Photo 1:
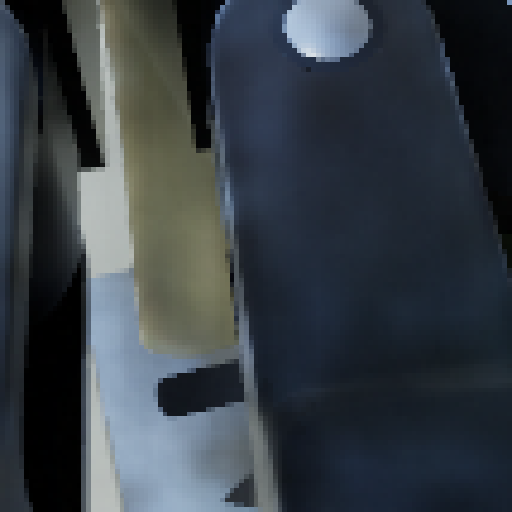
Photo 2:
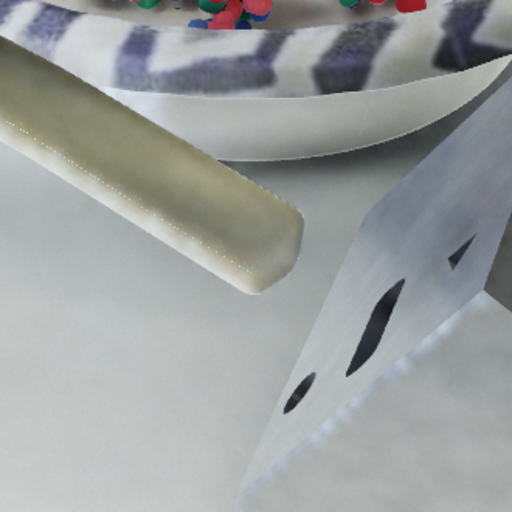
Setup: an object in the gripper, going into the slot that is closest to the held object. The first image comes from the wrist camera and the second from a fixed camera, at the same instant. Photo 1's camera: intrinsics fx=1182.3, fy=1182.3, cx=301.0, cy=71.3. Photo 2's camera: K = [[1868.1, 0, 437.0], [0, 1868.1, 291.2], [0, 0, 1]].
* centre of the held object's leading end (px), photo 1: [194, 351]
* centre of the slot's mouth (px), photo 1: [214, 386]
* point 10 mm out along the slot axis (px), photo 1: [211, 339]
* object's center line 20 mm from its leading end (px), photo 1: [182, 218]
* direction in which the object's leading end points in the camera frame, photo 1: [0.02, 0.84, 0.55]
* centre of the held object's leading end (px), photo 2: [296, 263]
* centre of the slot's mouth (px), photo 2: [375, 326]
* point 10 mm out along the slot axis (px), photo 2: [304, 271]
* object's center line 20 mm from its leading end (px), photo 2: [131, 163]
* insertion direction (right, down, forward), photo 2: [0.76, 0.60, 0.24]
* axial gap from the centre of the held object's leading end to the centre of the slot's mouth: 12 mm
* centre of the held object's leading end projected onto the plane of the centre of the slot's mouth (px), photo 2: [382, 330]
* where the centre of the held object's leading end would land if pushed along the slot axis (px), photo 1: [199, 407]
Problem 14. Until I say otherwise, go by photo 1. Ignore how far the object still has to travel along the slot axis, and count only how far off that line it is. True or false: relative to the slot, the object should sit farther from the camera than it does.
True
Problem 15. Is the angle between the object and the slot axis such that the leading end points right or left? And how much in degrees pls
1° right
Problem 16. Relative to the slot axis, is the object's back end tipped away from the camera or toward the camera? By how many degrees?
9° away
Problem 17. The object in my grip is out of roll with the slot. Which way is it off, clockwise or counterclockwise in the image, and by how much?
Clockwise, by 11°.
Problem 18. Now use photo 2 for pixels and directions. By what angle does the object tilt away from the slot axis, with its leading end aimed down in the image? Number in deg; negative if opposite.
-6
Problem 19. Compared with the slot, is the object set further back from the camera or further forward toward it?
Further forward
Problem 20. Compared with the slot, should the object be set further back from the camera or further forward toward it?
Further back
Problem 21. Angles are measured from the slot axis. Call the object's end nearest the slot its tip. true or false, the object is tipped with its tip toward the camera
true
